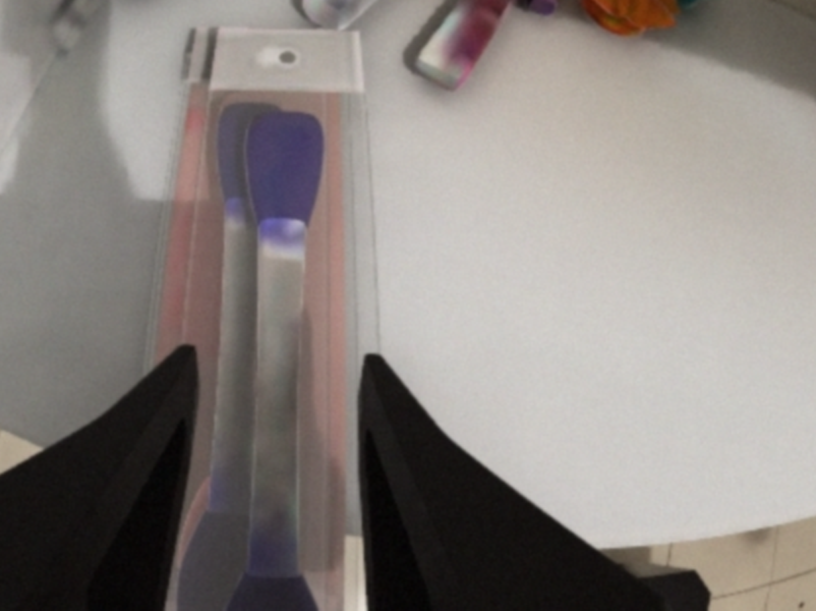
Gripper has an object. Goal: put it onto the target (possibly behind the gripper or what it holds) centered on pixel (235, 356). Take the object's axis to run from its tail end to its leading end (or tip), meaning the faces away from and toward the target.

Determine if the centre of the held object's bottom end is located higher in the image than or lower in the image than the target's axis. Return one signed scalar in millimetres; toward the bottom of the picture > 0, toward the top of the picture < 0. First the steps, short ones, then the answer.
Leading end at (279, 346), target at (235, 356)
Gap along the axis ≈ 2.9 mm
Pushed straight on, it lands at (279, 348)
Its miss has a component of 8.8 px toward the top of the picture
Scale that way ≈ 4.23 px/mm
Offset = 8.8 / 4.23 = 2.1 mm
Answer: -2.1
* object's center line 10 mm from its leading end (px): (278, 336)
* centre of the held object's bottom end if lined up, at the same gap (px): (234, 354)
